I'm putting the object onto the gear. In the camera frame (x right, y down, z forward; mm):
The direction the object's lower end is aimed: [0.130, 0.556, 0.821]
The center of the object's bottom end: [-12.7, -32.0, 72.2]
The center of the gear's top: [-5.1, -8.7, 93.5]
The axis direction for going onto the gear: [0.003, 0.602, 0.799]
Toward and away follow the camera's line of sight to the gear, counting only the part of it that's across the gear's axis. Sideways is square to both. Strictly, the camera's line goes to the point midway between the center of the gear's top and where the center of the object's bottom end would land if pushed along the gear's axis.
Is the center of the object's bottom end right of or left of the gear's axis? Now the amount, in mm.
7 mm left

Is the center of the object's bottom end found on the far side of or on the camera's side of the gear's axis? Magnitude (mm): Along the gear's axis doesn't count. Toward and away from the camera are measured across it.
7 mm to the far side

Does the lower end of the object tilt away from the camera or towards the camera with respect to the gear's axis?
Away

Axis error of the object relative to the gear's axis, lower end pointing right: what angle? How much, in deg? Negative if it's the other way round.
7.6
